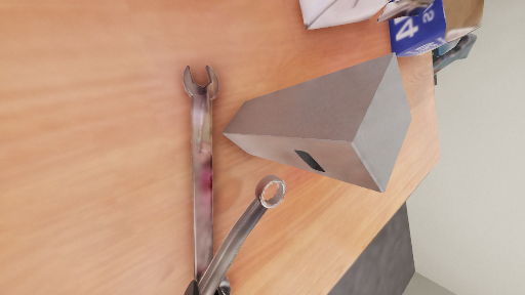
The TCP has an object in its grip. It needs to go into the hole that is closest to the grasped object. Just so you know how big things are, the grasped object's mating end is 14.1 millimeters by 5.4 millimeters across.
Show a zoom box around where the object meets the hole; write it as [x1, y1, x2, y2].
[160, 65, 390, 295]
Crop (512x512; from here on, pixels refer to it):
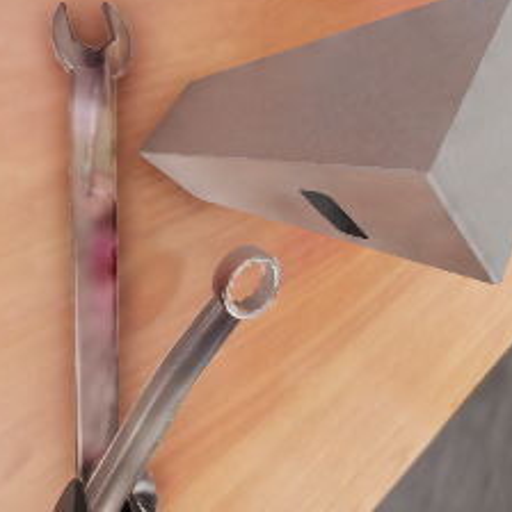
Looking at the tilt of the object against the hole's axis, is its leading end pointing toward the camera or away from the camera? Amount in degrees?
Toward, 6°
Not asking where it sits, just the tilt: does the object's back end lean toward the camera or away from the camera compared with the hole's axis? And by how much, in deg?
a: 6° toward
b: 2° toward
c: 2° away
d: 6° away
d
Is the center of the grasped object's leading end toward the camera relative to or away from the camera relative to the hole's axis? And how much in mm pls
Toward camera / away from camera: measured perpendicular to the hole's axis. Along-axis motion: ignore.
Away, 6 mm
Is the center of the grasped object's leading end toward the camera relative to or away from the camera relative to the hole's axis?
Away
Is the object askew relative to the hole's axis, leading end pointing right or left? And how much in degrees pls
Right, 1°
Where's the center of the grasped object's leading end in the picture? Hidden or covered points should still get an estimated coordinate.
(266, 251)
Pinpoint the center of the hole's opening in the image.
(334, 215)
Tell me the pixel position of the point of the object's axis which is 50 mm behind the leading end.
(126, 491)
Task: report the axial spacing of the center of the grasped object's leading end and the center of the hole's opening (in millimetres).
12 mm
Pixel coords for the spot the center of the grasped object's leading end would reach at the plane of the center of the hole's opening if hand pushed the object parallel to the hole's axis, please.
(293, 203)
